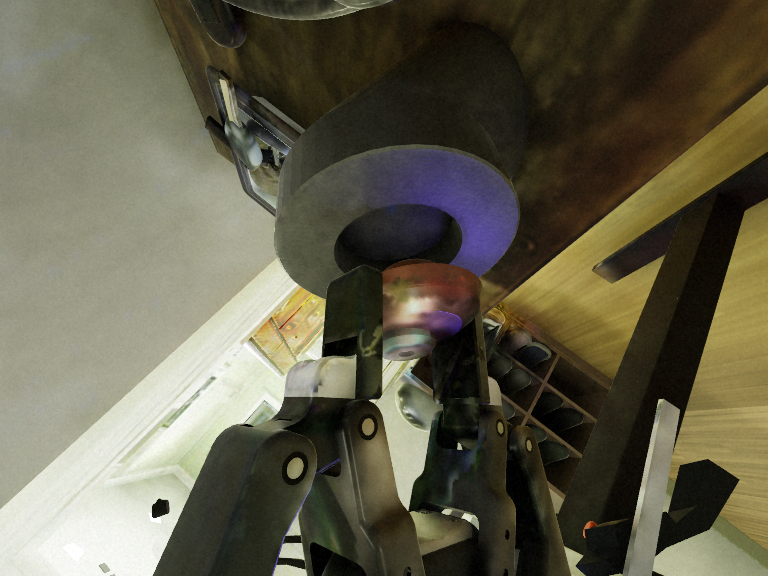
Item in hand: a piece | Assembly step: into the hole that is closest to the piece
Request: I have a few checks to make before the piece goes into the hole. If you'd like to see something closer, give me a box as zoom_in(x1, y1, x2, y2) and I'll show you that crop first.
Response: zoom_in(290, 130, 560, 400)
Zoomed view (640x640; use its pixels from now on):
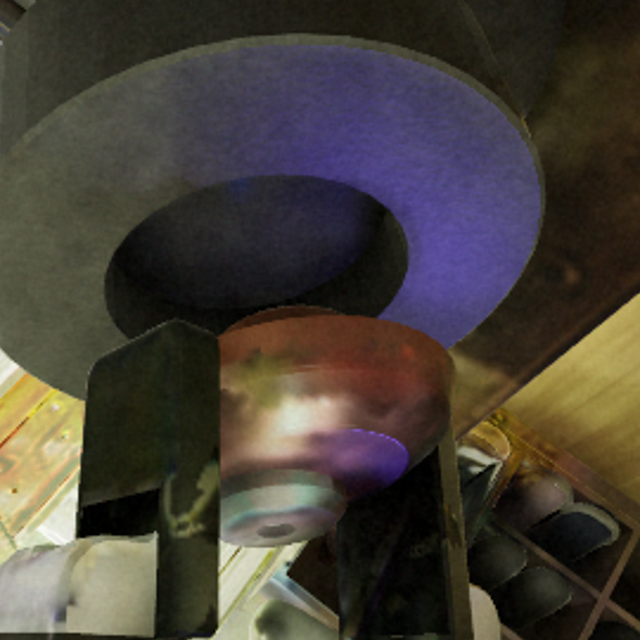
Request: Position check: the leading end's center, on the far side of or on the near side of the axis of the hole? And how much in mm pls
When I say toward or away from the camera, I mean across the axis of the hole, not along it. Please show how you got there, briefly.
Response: Leading end at (286, 346), hole at (257, 287)
Gap along the axis ≈ 14.6 mm
Pushed straight in, it lands at (273, 274)
Its miss has a component of 10.1 px to the near side
Scale that way ≈ 3.61 px/mm
Offset = 10.1 / 3.61 = 2.8 mm
Final answer: near side, 2.8 mm
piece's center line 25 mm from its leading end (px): (309, 491)
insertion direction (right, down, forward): [-0.11, -0.84, 0.52]
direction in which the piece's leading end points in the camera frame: [-0.09, -0.85, 0.52]
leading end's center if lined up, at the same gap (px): (269, 358)
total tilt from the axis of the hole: 1°
